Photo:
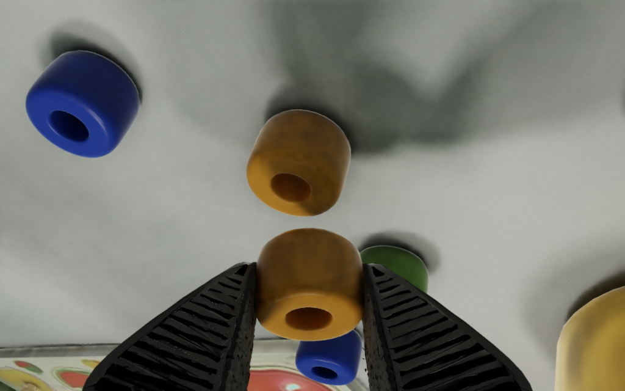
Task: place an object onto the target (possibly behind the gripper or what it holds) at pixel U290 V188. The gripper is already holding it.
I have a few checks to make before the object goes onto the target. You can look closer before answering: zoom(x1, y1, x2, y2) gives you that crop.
zoom(200, 80, 490, 370)
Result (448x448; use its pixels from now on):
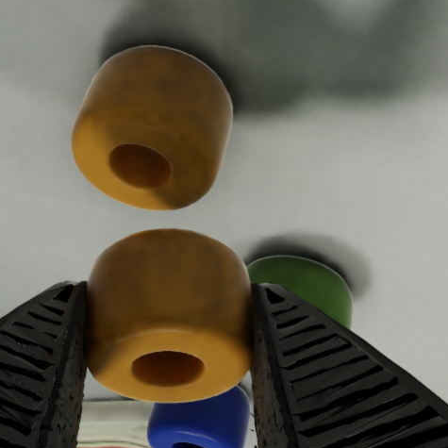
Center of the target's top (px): (139, 168)
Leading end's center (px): (169, 269)
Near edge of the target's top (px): (152, 121)
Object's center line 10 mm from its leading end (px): (168, 320)
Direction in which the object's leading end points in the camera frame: [0.01, -0.77, 0.64]
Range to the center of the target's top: 16.0 cm
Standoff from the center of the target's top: 15.4 mm
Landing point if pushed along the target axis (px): (189, 202)
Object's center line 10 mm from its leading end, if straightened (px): (154, 318)

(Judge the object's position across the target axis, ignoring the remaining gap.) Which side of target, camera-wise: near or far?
Far.
